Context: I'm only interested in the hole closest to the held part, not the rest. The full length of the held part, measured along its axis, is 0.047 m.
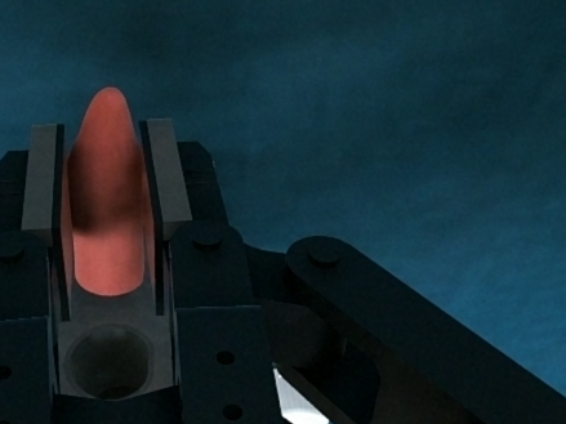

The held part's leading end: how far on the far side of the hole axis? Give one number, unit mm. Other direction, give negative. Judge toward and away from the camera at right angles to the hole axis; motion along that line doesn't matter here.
11.7
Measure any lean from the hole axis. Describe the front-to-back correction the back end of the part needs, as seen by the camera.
Leaning toward the camera
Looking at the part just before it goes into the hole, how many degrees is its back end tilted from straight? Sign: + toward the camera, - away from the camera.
-12°
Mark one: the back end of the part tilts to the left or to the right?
right
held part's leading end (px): (110, 272)
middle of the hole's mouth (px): (110, 363)
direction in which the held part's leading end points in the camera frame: [-0.01, 0.79, 0.61]
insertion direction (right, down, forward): [0.06, 0.63, 0.77]
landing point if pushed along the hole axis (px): (118, 318)
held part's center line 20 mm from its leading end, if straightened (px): (100, 214)
